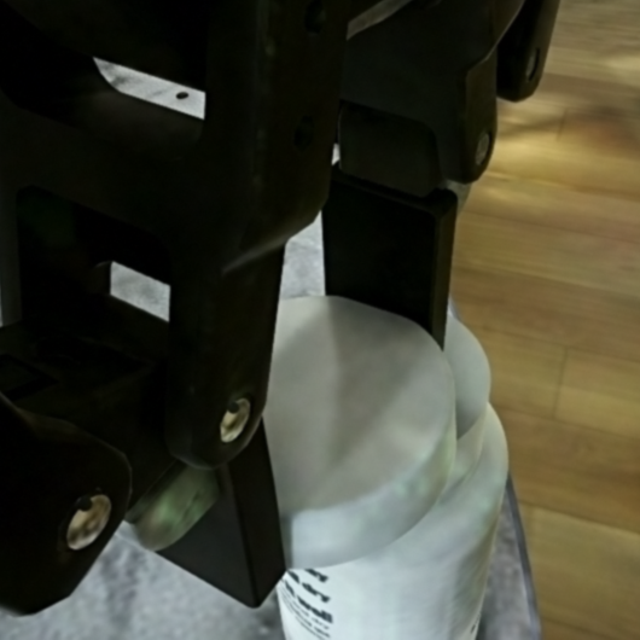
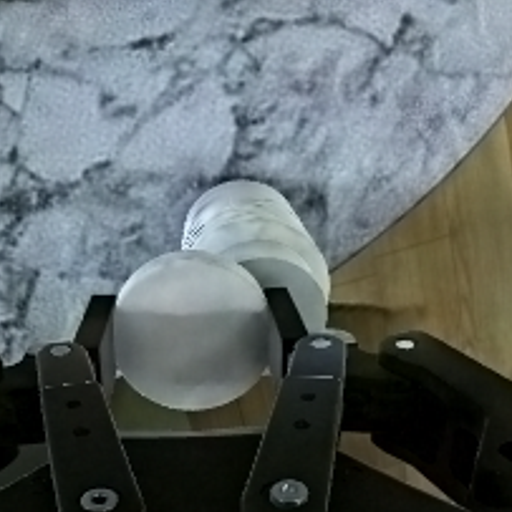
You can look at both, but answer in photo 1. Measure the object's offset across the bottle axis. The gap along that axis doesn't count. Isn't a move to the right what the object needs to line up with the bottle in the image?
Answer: Yes
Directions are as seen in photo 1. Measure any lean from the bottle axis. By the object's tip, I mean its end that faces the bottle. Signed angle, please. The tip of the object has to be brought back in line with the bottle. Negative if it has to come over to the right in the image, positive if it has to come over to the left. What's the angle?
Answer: 4°
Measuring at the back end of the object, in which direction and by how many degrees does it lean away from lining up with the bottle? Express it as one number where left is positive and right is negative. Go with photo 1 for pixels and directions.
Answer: +4°
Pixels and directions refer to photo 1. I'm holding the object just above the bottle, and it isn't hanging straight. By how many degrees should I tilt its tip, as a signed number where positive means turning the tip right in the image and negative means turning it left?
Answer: -4°
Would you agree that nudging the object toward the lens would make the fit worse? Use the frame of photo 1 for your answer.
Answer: Yes
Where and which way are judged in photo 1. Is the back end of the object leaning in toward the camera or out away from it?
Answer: away
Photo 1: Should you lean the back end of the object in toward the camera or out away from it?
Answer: toward
